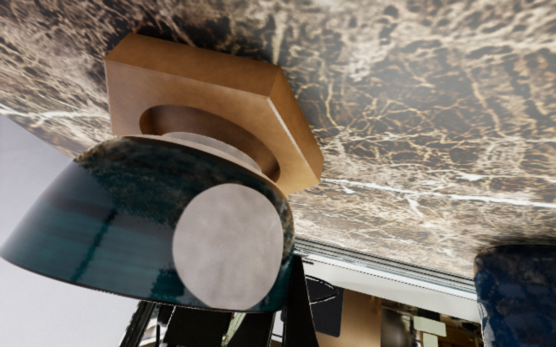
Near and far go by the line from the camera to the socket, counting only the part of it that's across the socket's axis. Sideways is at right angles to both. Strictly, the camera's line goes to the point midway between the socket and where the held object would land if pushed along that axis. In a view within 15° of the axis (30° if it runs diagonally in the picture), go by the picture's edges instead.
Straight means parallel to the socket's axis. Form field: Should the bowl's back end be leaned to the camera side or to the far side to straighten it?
The back end should be leaned 5° to the camera side.
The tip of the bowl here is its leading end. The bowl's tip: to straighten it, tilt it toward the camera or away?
Away, by 5°.
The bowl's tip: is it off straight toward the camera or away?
Toward, by 5°.
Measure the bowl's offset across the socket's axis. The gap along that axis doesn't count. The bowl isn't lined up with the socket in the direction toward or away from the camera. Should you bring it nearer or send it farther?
Farther
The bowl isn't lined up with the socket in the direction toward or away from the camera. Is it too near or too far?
Too near
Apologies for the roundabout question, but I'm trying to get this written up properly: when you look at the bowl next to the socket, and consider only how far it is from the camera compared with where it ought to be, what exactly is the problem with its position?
It's too close to the camera
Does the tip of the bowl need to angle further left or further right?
Further right
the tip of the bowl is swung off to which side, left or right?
left
